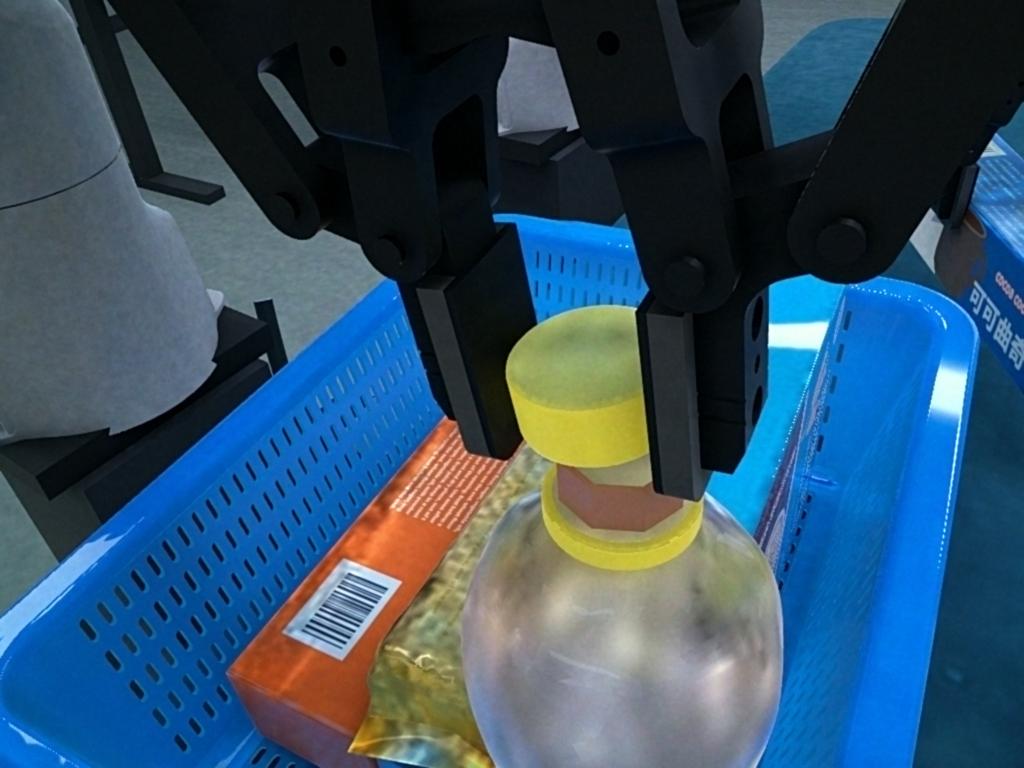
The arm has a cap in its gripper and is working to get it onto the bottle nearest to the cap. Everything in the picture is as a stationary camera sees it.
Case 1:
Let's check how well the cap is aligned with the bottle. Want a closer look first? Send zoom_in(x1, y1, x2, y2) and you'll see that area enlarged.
zoom_in(470, 320, 750, 600)
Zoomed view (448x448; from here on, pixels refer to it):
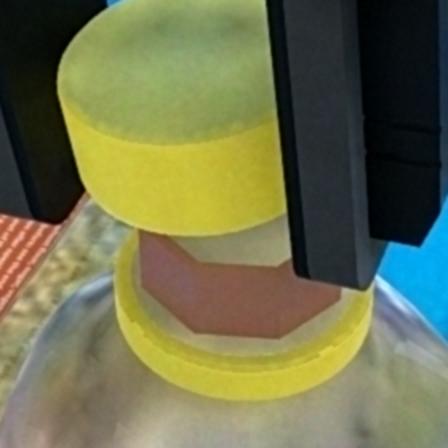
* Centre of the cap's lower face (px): (210, 149)
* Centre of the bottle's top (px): (243, 200)
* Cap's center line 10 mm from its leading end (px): (197, 77)
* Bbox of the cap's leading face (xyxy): [81, 68, 346, 242]
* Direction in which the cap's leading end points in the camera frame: [0.21, 0.78, 0.59]
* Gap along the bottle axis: 0.0057 m
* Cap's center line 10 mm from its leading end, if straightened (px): (210, 77)
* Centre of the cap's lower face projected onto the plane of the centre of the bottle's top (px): (211, 187)

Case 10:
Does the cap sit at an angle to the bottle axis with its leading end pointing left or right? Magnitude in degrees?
Right, 7.8°

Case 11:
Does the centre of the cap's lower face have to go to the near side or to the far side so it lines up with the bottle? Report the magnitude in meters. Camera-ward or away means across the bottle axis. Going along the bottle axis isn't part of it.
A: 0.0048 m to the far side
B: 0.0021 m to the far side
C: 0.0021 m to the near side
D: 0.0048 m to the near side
C
